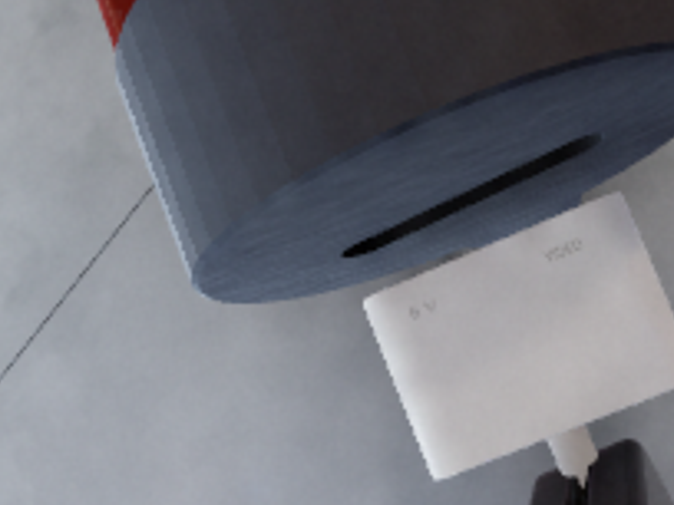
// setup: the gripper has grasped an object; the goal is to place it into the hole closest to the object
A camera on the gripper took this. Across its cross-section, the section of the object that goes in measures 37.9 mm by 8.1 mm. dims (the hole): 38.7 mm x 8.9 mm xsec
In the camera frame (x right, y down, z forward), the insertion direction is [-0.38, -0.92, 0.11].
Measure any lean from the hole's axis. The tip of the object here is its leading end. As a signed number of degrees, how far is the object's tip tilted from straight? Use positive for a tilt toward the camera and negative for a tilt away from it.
+2°
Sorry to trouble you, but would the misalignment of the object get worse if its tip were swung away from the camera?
No
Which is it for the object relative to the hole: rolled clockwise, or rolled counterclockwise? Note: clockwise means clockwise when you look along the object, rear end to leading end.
Clockwise
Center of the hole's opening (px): [468, 198]
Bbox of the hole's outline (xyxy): [342, 134, 603, 257]
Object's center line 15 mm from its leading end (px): [532, 351]
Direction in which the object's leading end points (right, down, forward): [-0.38, -0.92, 0.08]
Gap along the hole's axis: 6.9 mm
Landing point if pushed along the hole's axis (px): [470, 202]
